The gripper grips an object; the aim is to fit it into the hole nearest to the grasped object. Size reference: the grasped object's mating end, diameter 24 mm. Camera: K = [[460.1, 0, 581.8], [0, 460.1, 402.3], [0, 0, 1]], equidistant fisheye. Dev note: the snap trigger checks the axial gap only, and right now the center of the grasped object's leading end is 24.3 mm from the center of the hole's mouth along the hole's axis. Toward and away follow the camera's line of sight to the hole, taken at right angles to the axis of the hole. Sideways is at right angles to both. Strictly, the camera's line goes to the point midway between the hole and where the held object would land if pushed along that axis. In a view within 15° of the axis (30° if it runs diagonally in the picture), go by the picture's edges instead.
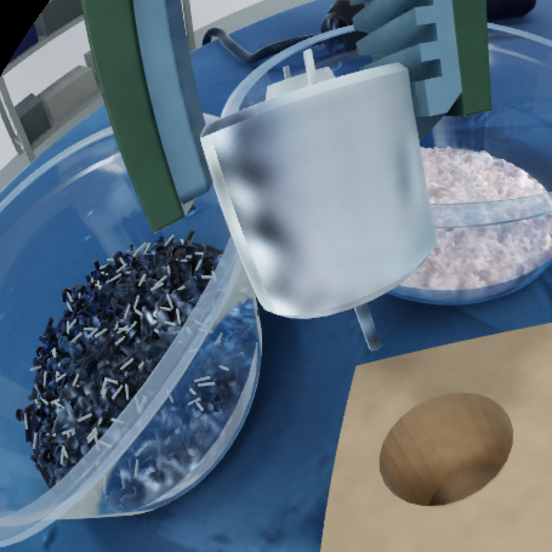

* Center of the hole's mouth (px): (443,444)
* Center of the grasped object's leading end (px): (375,346)
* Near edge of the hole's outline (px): (472,494)
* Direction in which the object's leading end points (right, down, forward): [0.02, 0.71, 0.71]
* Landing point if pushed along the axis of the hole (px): (429,452)

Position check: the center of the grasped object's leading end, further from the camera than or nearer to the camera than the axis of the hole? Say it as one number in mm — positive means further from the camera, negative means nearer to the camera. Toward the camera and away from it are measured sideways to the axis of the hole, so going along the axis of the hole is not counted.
-0.1

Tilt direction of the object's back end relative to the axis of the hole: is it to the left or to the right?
Right

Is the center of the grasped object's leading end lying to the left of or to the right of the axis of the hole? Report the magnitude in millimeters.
Left, 2.9 mm

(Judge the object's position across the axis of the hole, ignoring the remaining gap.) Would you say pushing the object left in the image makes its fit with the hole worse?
Yes
